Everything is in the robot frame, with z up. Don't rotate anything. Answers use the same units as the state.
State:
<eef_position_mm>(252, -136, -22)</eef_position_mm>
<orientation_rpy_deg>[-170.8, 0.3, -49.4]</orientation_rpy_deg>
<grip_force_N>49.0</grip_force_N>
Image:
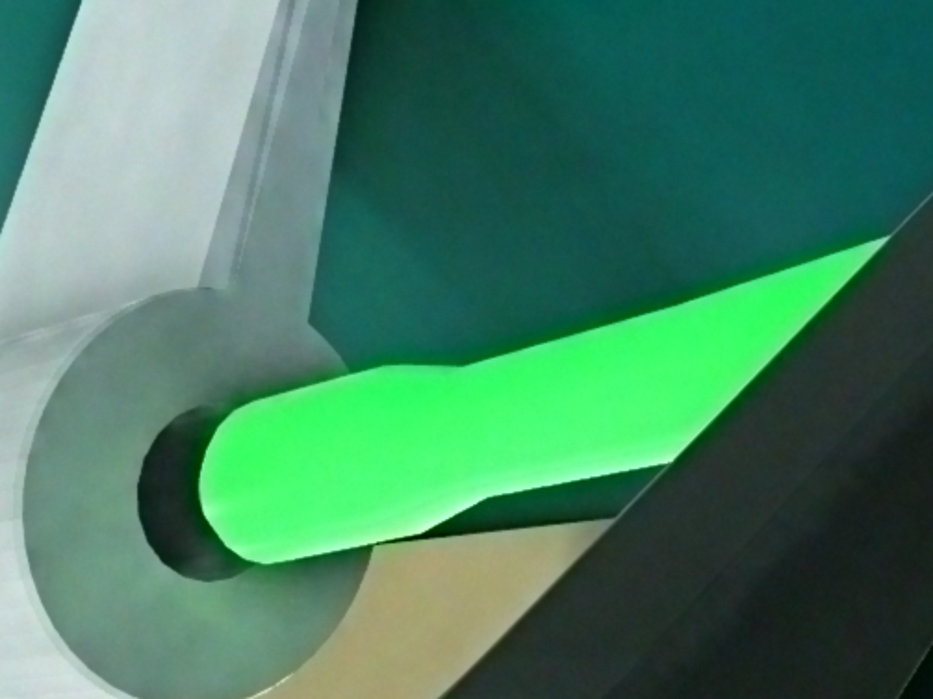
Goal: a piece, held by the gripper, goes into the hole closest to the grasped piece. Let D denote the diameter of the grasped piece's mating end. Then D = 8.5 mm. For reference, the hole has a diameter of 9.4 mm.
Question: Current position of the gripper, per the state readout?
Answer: (252, -136, -22)
